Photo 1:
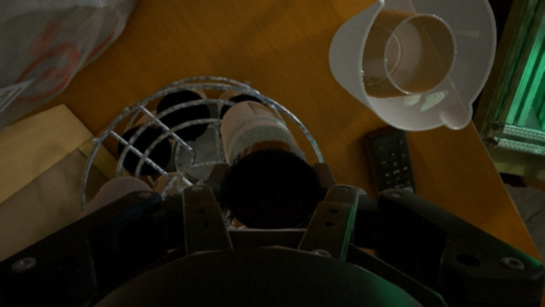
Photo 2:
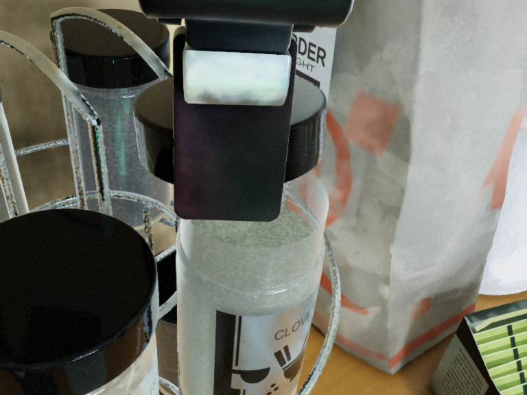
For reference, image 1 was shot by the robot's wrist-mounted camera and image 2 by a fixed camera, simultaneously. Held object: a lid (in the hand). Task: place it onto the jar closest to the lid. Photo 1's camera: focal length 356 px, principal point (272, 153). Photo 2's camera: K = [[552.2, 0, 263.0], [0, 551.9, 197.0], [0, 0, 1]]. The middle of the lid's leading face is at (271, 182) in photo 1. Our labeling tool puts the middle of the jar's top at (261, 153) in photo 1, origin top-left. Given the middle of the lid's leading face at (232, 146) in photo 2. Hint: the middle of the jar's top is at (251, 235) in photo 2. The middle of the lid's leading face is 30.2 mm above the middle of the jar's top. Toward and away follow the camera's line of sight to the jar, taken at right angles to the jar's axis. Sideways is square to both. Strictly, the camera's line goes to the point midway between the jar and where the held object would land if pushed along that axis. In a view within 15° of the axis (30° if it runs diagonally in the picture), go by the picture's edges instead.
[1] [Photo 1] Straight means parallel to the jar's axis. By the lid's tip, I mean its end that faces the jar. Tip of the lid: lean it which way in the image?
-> Left

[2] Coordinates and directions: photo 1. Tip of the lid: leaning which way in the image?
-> Right

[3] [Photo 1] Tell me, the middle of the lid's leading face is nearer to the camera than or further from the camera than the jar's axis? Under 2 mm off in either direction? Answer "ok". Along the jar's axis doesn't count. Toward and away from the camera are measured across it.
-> Further

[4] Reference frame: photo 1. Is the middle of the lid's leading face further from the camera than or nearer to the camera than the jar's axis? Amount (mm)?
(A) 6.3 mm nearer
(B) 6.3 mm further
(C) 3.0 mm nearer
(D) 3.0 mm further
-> B

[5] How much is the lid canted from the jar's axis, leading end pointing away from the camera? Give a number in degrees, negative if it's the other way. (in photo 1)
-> -1
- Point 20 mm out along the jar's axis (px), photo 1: (267, 163)
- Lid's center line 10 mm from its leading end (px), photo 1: (271, 191)
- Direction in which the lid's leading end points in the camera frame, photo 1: [-0.02, -0.35, 0.93]
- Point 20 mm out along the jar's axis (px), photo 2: (257, 179)
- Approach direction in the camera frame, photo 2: [-0.08, 0.77, 0.64]
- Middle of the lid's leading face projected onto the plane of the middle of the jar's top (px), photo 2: (227, 235)
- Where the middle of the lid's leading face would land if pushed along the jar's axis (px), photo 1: (262, 164)

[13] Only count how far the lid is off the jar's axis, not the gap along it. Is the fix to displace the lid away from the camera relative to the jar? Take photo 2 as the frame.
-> Yes
